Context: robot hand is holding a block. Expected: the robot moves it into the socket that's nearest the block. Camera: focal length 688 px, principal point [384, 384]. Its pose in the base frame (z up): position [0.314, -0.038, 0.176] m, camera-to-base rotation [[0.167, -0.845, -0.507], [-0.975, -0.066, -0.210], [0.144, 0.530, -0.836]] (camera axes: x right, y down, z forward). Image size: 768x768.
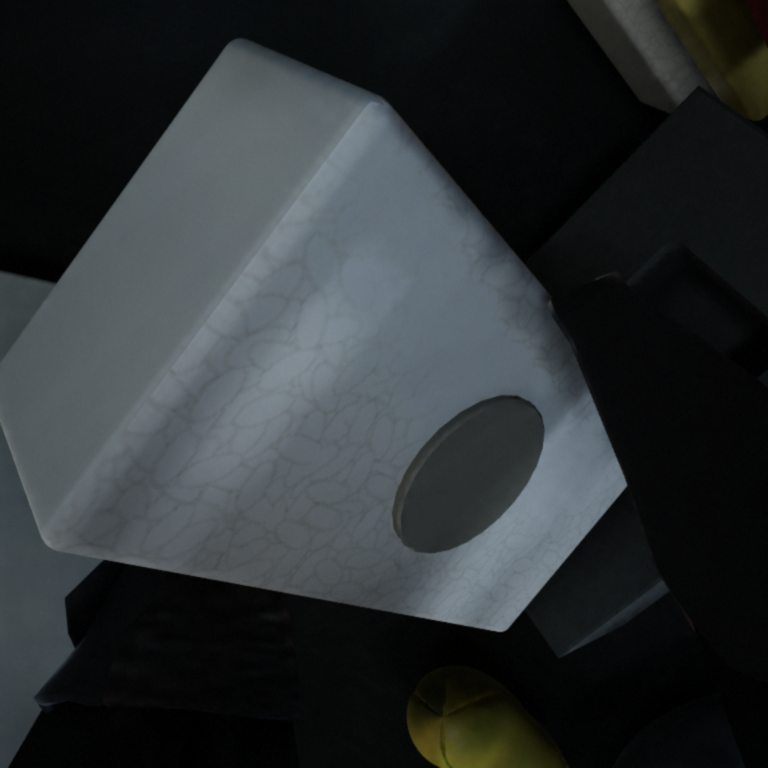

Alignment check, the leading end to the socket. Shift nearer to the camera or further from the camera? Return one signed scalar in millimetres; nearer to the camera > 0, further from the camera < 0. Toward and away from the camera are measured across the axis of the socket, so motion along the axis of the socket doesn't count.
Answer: 8

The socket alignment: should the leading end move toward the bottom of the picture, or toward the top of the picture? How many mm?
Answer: up, 20 mm

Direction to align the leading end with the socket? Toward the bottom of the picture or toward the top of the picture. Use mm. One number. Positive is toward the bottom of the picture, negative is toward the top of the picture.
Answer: -20

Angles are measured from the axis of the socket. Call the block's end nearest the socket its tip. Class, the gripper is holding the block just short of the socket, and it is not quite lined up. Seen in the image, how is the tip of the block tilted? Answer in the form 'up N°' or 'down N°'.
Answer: down 11.0°

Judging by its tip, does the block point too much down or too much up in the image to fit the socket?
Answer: down

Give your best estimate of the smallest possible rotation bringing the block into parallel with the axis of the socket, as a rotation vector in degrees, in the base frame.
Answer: [7, -8, 5]

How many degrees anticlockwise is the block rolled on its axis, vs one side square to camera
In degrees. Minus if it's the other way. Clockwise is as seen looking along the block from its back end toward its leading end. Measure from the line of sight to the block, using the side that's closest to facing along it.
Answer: -9.9

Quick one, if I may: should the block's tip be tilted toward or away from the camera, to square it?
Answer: Away

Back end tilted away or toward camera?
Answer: away

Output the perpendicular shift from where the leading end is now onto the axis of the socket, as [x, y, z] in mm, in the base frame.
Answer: [19.0, -9.0, -3.9]

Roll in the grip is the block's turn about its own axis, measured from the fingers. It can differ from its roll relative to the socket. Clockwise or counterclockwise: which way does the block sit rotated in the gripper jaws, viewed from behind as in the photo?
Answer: Counterclockwise

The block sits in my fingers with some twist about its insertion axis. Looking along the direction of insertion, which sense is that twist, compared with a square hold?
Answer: Counterclockwise

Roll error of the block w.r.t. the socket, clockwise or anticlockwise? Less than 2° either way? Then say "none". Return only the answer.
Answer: anticlockwise

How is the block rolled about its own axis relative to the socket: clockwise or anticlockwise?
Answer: anticlockwise
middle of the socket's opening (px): [629, 379]
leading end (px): [532, 490]
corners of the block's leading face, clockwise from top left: [556, 358], [673, 436], [505, 637], [413, 535]
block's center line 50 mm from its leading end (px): [324, 367]
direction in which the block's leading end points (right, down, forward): [0.56, 0.35, 0.75]
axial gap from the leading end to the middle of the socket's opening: 6 mm
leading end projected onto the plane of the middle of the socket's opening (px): [546, 491]
